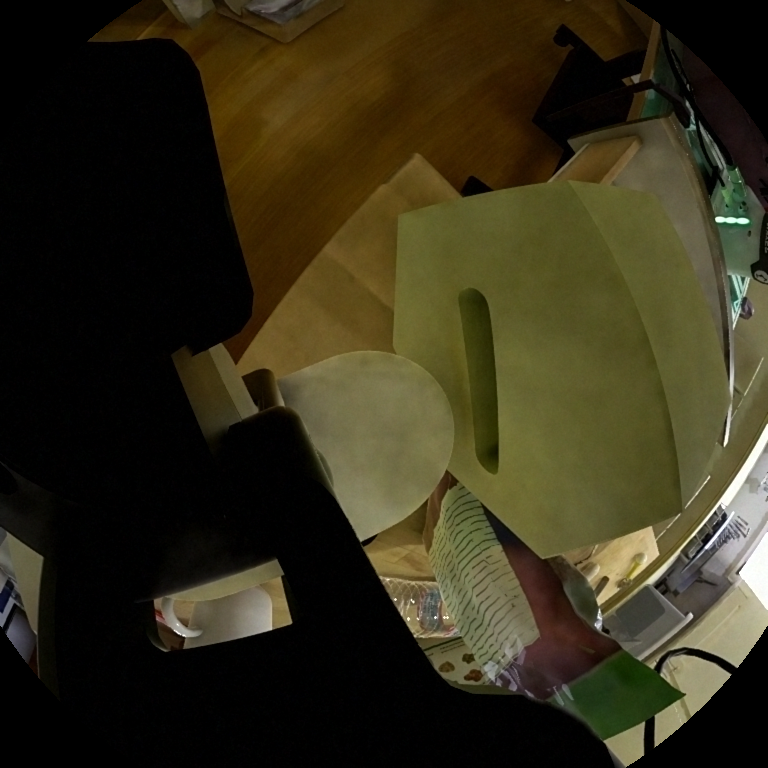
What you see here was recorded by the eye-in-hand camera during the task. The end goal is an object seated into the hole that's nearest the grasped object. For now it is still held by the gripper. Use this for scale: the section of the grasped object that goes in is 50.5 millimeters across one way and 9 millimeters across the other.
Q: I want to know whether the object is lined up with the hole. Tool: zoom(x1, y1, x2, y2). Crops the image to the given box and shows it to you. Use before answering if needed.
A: zoom(250, 130, 630, 510)
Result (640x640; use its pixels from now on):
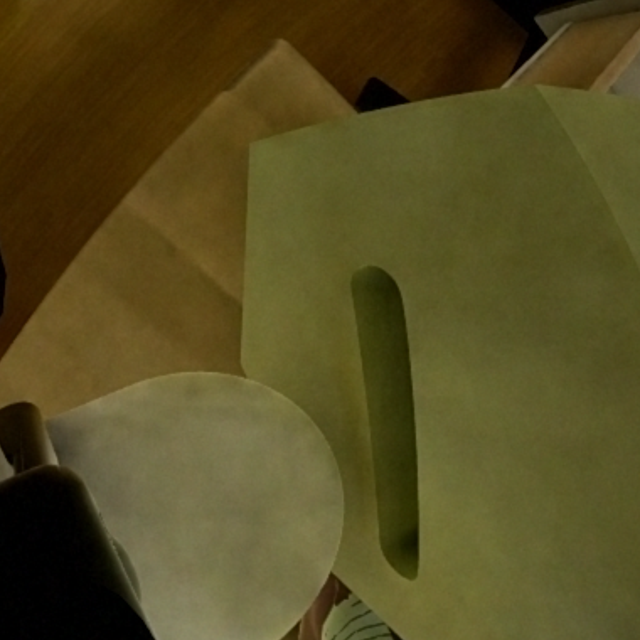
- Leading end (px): (335, 475)
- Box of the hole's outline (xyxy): [352, 264, 419, 579]
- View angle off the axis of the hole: 58 degrees
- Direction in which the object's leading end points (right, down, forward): [0.88, -0.39, 0.29]
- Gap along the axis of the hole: 5.2 mm
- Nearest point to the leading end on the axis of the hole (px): (364, 460)
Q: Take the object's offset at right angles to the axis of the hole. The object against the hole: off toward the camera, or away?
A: away
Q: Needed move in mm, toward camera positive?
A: 10.7 mm
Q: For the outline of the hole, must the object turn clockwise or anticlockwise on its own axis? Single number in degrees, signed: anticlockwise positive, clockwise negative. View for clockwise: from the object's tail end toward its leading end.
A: -4
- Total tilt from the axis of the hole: 1 degree
